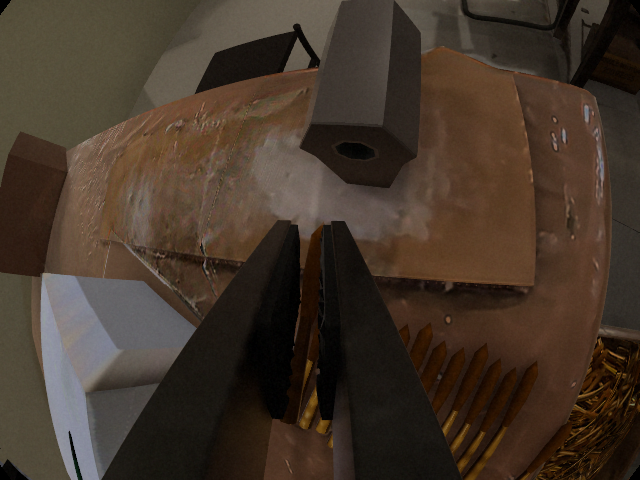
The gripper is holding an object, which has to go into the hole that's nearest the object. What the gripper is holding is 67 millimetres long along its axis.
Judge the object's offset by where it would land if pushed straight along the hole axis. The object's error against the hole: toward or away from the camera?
Away

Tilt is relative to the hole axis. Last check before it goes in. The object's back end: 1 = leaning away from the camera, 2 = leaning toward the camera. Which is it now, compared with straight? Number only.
2

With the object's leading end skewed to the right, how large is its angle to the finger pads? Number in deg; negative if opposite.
+9

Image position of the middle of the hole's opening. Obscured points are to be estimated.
(355, 151)

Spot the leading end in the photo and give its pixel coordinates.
(323, 221)

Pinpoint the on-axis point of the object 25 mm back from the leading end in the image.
(309, 300)

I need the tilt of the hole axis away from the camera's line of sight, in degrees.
66

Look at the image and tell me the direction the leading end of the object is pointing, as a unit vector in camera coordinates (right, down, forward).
[0.17, -0.97, 0.14]

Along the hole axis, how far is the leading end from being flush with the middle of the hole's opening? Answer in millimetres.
21.6 mm

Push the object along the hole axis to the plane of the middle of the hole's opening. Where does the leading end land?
(335, 158)
